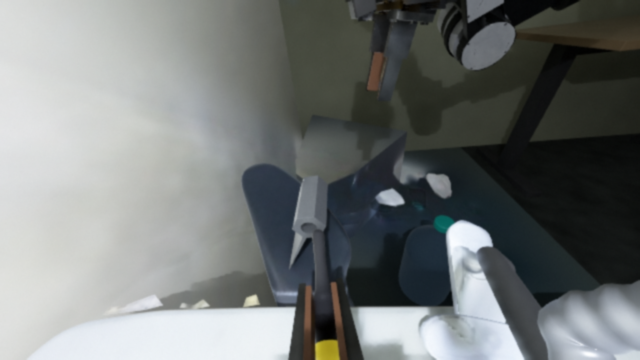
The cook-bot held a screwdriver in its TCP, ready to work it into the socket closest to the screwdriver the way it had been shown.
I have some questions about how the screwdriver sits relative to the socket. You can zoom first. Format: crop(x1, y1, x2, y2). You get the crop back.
crop(250, 180, 350, 280)
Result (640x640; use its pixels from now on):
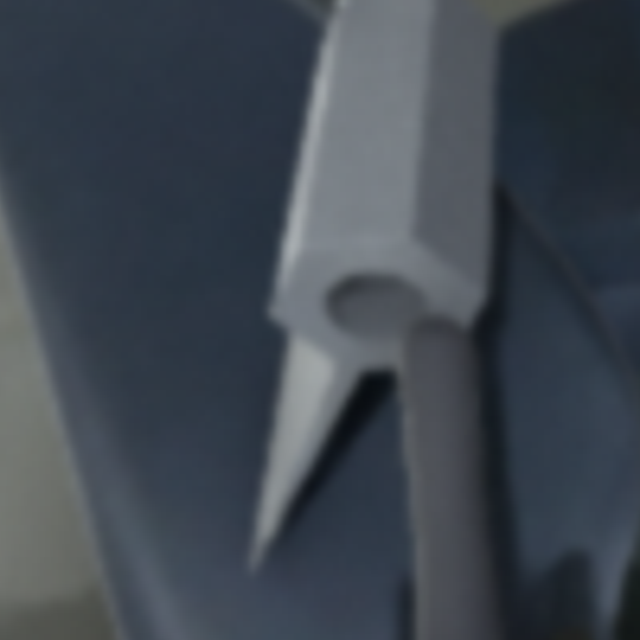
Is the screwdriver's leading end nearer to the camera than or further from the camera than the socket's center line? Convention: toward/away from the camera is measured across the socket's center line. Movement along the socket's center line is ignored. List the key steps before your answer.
Leading end at (434, 326), socket at (377, 308)
Gap along the axis ≈ 4.3 mm
Pushed straight in, it lands at (436, 298)
Its miss has a component of 15.3 px nearer to the camera
Scale that way ≈ 5.35 px/mm
Offset = 15.3 / 5.35 = 2.9 mm
So: Nearer
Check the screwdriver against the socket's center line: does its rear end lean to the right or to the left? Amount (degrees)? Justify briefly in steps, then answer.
Leading end at (434, 326)
30 mm back along its center line: (454, 567)
If it were straight, that would be at (417, 566)
The difference has a component of 37.2 px to the right
At about 9.93 px/mm, that's 37.2 / 9.93 = 3.7 mm
Its rear end leans asin(3.7 / 30) = 7° that way, so its leading end points to the left
So: Right, 7 degrees
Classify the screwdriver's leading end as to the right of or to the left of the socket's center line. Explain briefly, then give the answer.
Leading end at (434, 326), socket at (377, 308)
Gap along the axis ≈ 4.3 mm
Pushed straight in, it lands at (436, 298)
Its miss has a component of 57.9 px to the right
Scale that way ≈ 8.24 px/mm
Offset = 57.9 / 8.24 = 7.0 mm
So: Right
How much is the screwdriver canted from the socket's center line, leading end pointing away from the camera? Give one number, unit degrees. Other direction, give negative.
0
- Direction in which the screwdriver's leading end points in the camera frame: [-0.07, -0.62, 0.78]
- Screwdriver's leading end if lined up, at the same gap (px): (374, 336)
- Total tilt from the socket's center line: 7 degrees
